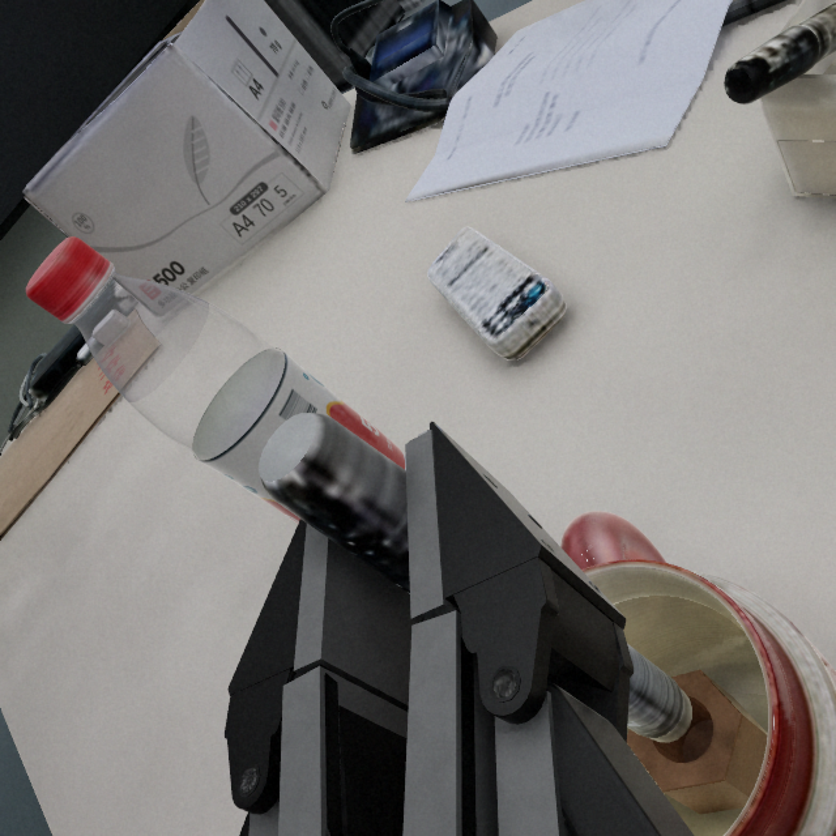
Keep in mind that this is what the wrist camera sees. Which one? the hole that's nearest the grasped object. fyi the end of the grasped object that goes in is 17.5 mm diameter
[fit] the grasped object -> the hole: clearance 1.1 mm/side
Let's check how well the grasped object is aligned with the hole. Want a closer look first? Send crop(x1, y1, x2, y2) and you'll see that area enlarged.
crop(600, 646, 790, 836)
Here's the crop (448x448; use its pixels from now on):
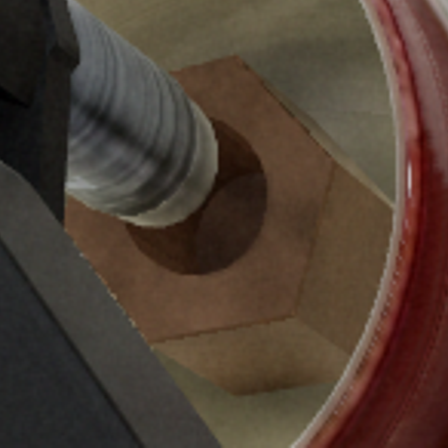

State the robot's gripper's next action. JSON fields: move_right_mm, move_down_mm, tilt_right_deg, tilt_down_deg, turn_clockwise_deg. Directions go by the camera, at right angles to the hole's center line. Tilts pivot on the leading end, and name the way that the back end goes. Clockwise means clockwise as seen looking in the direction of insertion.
{"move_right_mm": -5.4, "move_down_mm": -4.8, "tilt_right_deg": -1, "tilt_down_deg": -2, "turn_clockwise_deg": 0}

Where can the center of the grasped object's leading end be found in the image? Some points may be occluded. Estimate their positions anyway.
(158, 160)

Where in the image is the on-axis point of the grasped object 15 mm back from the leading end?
(101, 119)

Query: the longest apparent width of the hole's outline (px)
160 px

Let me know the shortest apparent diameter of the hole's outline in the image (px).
147 px

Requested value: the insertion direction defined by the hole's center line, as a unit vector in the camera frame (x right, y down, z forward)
[0.64, 0.55, 0.54]

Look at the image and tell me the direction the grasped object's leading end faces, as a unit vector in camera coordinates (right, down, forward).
[0.62, 0.53, 0.57]

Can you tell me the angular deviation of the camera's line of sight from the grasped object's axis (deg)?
28°

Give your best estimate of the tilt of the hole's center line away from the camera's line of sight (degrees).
29°

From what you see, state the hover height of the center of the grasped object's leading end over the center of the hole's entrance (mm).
22.9 mm

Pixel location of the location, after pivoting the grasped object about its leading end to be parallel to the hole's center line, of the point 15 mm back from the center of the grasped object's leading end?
(98, 116)

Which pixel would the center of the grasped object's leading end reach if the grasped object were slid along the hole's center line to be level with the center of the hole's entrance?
(241, 220)
